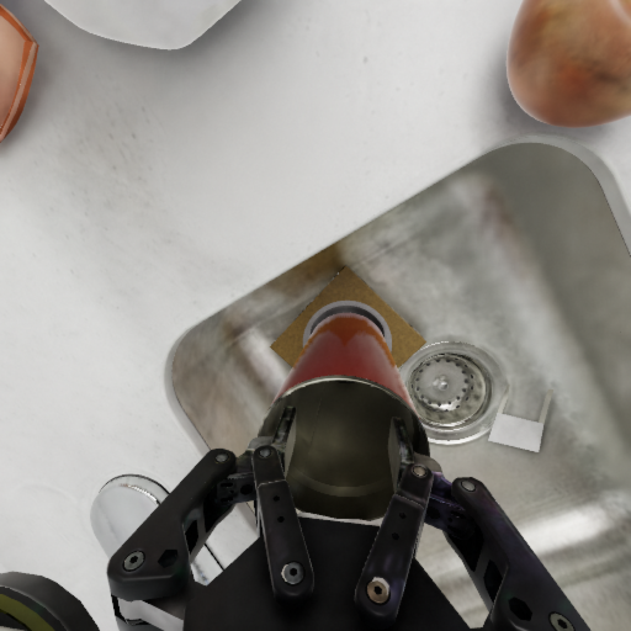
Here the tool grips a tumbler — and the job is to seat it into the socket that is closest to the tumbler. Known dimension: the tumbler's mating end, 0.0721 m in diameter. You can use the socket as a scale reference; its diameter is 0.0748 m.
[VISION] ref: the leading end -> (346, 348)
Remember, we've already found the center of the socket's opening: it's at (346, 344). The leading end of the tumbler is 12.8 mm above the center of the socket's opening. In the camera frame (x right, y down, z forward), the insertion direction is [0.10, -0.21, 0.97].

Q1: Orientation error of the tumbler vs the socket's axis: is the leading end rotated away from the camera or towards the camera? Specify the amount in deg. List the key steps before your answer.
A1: Leading end at (346, 348)
50 mm back along its center line: (345, 373)
If it were straight, that would be at (346, 368)
The difference has a component of 4.9 px away from the camera
At about 1.23 px/mm, that's 4.9 / 1.23 = 4.0 mm
Its rear end leans asin(4.0 / 50) = 5° that way, so its leading end points towards the camera
Answer: towards, 5 degrees

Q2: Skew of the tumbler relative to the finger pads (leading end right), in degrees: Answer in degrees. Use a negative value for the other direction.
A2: 0

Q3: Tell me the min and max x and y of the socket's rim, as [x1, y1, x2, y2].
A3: [307, 305, 386, 381]

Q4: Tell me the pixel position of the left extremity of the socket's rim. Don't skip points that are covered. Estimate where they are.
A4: (307, 343)

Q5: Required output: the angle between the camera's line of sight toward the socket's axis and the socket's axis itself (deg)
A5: 17 degrees

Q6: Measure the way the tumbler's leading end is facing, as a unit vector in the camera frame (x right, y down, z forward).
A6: [0.11, -0.29, 0.95]

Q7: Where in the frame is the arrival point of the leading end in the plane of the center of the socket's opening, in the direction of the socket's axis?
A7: (346, 344)

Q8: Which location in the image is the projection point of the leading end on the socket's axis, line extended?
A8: (346, 348)
